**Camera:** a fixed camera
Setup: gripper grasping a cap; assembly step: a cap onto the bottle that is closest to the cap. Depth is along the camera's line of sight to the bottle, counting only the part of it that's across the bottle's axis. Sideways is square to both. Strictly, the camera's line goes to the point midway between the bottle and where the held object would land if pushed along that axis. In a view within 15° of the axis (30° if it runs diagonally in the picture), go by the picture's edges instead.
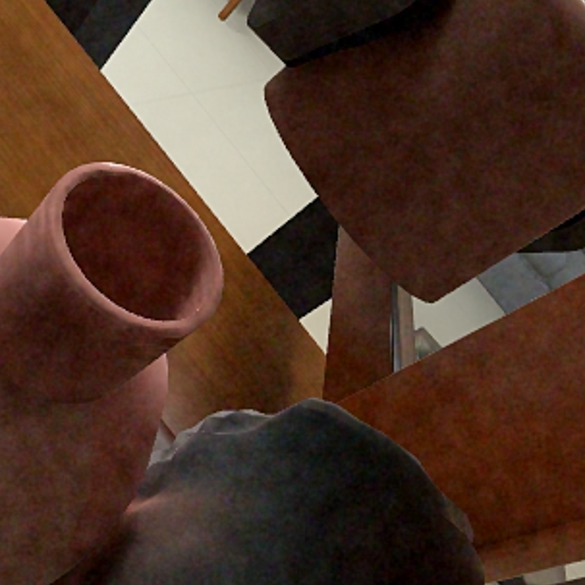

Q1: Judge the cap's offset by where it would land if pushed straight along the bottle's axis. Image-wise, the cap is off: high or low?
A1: Low
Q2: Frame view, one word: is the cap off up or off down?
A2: down
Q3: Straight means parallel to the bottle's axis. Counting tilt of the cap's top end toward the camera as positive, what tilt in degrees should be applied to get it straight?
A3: 10°
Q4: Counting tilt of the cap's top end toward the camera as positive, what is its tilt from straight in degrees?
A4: -10°
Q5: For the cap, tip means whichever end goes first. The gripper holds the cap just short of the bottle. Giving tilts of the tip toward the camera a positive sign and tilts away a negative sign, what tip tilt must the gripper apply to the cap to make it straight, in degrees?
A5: -10°
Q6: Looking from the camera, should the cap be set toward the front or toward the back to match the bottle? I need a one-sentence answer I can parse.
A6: It should be set toward the front.
